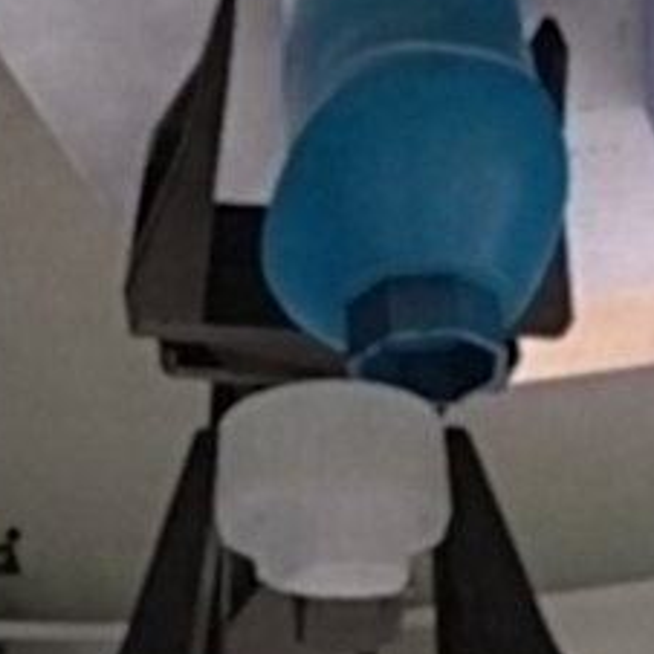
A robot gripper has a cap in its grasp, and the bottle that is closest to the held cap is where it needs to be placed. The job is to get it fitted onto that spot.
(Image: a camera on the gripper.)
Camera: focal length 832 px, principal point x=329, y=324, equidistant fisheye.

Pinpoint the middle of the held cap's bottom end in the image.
x=331, y=437
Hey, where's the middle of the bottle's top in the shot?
x=427, y=372
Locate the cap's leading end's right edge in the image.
x=443, y=431
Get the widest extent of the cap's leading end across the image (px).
224 px
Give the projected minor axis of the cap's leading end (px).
99 px
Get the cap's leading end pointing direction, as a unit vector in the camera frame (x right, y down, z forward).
[-0.01, -0.83, 0.56]
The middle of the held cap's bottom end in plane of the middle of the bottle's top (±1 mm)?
No
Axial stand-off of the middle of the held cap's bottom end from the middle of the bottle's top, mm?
14 mm
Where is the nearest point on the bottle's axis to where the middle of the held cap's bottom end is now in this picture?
x=434, y=454
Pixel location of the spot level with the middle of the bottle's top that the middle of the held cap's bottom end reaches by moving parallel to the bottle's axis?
x=329, y=352
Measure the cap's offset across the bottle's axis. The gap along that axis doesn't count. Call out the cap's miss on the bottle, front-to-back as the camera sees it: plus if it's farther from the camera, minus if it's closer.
-8 mm
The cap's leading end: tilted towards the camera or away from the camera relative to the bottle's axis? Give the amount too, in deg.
Away, 1°
